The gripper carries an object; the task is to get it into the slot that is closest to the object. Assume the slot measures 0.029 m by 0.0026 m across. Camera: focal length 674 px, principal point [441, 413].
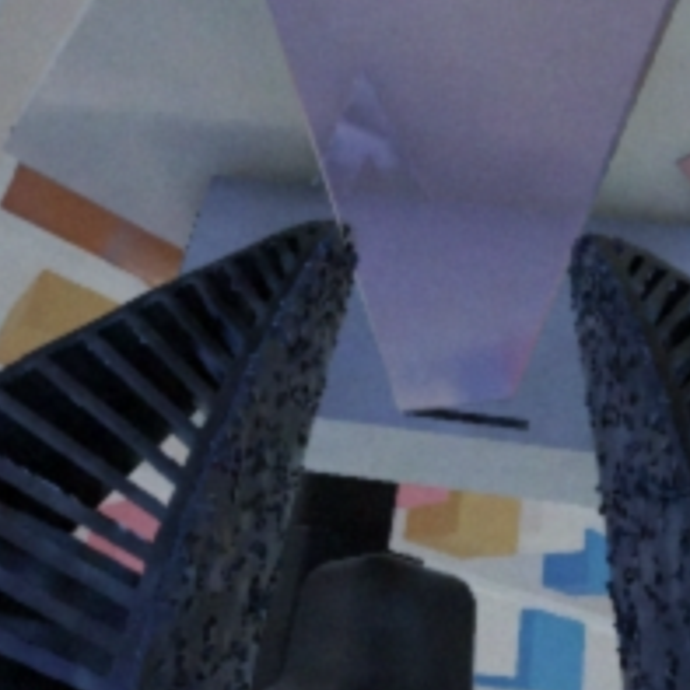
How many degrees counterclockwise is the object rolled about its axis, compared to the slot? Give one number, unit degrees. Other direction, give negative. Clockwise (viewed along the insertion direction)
+14.6

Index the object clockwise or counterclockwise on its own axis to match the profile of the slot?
clockwise

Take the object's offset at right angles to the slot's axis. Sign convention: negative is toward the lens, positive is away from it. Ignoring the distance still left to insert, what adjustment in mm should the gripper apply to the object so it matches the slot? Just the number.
1.6

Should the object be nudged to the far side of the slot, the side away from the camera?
Yes

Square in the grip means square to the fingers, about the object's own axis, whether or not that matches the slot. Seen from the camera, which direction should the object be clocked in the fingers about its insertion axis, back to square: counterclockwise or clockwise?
clockwise

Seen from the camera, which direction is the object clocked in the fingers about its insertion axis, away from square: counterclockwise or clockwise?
counterclockwise

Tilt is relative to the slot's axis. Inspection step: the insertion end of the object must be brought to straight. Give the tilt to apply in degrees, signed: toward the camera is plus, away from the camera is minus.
11.5°

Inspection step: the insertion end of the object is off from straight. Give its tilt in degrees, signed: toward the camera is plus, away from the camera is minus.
-11.5°

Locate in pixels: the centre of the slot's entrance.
[465, 417]

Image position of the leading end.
[455, 404]

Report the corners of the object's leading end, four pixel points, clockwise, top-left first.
[399, 408], [510, 395], [511, 401], [400, 414]

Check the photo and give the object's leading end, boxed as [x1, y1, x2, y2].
[399, 395, 511, 414]

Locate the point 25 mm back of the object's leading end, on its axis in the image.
[457, 379]

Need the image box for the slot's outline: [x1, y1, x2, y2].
[411, 406, 519, 428]

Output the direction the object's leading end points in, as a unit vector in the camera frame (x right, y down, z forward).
[0.01, 0.21, 0.98]

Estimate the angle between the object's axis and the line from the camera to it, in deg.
12.7

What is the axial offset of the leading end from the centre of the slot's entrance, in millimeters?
11.4

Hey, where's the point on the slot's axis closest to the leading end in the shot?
[467, 399]

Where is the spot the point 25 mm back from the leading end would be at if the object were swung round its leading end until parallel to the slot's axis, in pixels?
[458, 357]

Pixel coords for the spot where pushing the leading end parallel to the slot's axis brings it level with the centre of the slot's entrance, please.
[454, 422]
